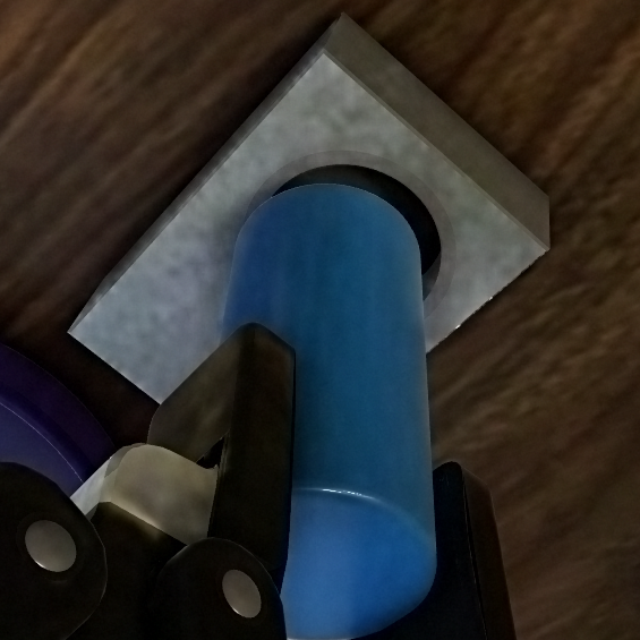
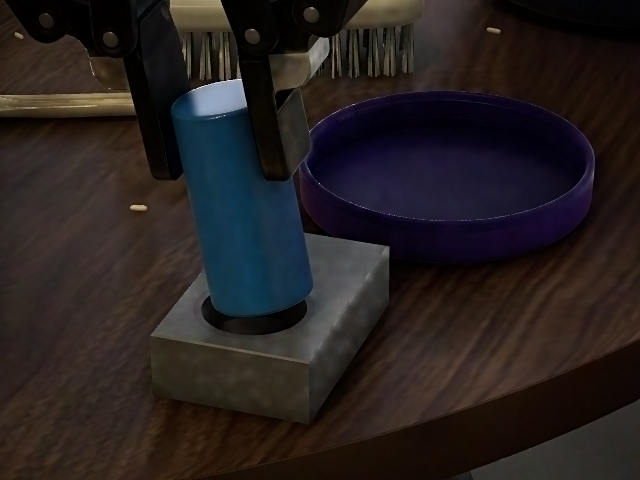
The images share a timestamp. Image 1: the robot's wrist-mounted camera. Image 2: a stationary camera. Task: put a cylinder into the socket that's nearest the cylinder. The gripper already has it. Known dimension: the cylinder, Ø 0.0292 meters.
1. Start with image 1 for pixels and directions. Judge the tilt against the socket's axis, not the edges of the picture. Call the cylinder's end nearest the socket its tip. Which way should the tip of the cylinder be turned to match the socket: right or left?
Right

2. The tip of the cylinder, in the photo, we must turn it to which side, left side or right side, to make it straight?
right

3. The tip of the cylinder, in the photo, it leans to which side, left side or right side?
left

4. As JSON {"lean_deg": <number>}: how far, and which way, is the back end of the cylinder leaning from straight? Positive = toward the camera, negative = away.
{"lean_deg": -7}

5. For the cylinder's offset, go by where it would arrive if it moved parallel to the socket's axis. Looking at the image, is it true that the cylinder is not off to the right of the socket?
Yes

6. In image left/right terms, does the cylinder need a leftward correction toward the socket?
No

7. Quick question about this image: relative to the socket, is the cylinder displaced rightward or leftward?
It's displaced leftward.
